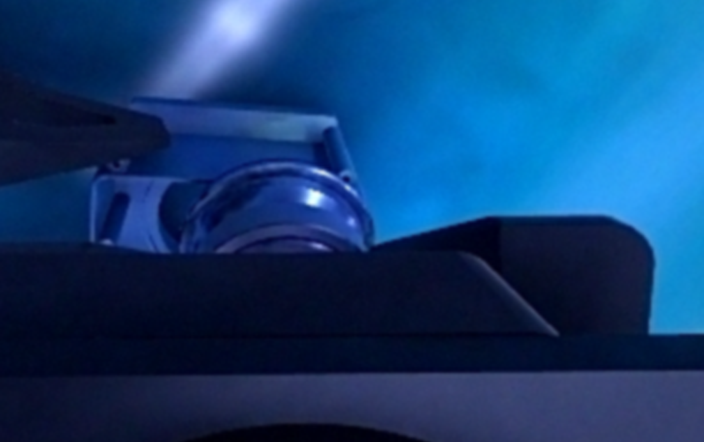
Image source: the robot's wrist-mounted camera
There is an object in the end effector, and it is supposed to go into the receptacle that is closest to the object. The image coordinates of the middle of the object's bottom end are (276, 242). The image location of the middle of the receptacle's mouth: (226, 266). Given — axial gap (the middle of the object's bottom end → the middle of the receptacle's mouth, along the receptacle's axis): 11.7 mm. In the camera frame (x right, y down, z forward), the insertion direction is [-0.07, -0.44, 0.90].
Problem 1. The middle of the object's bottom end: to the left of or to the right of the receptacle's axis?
right
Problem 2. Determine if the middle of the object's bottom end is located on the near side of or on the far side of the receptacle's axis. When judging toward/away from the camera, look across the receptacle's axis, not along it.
near side
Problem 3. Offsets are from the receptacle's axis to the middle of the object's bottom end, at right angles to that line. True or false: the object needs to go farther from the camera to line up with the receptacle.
True
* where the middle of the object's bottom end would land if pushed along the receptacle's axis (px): (274, 218)
